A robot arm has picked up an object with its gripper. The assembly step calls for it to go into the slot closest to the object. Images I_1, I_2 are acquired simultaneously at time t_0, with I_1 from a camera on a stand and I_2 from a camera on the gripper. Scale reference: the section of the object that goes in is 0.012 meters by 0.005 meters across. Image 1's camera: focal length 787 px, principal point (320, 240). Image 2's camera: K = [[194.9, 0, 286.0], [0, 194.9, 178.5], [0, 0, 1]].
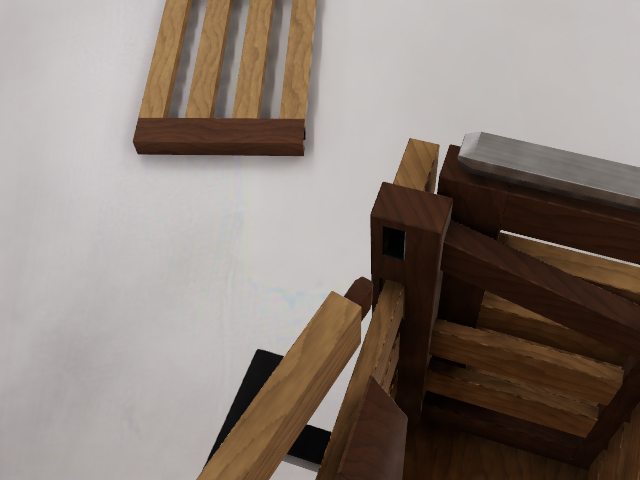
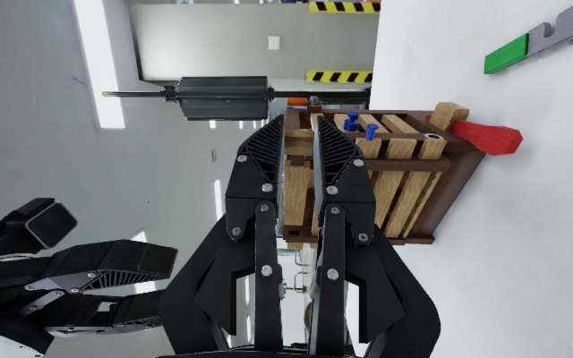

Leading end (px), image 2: (293, 225)
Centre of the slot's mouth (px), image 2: (294, 232)
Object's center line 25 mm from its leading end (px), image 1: (316, 361)
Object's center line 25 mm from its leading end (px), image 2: (293, 215)
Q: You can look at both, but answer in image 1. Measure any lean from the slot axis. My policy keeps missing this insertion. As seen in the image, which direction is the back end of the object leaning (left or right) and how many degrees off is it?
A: Left, 14 degrees
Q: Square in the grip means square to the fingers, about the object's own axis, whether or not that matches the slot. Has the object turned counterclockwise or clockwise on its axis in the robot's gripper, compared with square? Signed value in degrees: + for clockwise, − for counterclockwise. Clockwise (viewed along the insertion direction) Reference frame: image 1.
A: 1
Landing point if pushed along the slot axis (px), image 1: (385, 238)
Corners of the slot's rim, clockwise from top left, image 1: (384, 227), (404, 232), (403, 260), (383, 255)
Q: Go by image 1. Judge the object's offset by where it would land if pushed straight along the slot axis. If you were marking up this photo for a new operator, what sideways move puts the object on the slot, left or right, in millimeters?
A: Right, 2.8 mm
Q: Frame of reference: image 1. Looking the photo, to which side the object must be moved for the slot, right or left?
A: Right
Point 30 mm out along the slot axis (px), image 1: (361, 337)
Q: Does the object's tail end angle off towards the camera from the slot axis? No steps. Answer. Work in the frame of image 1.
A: No
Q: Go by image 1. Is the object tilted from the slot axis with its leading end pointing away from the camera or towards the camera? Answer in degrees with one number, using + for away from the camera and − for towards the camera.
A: -2
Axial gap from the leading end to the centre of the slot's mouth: 16.5 mm
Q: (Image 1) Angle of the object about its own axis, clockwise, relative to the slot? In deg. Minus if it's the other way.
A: 1
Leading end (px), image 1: (367, 287)
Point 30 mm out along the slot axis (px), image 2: (295, 217)
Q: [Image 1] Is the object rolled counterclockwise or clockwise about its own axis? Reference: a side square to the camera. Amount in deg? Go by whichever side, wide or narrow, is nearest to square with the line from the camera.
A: 15 degrees counterclockwise
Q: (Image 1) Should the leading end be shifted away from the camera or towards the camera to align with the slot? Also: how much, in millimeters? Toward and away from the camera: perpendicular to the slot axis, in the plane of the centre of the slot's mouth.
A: 1.7 mm away
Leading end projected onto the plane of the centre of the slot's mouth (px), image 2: (293, 234)
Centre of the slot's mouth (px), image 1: (394, 244)
